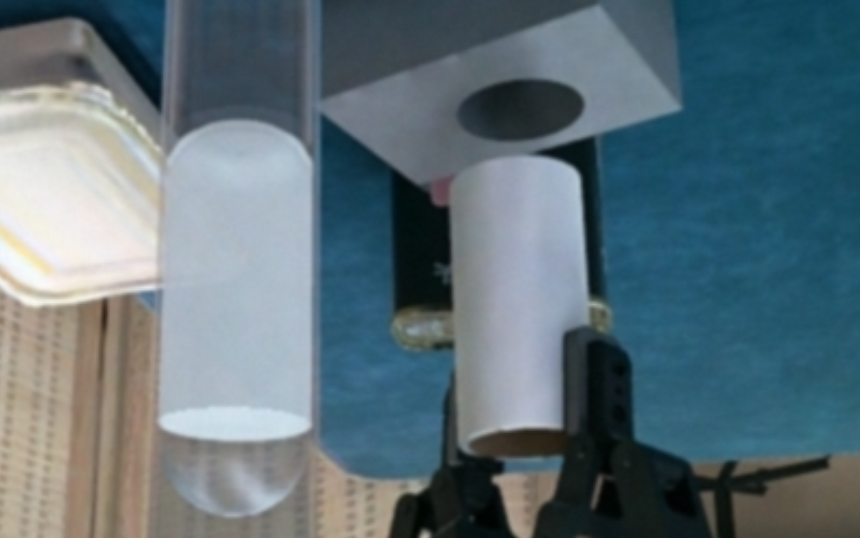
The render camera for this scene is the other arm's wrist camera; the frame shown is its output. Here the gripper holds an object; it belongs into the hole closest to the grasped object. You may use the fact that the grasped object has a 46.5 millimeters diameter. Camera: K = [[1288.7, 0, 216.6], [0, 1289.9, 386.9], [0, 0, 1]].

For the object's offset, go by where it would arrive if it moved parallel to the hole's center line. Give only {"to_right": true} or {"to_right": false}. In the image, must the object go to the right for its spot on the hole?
{"to_right": true}

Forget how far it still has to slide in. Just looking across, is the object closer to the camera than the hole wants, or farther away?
closer

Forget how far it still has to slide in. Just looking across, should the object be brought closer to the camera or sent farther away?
farther away
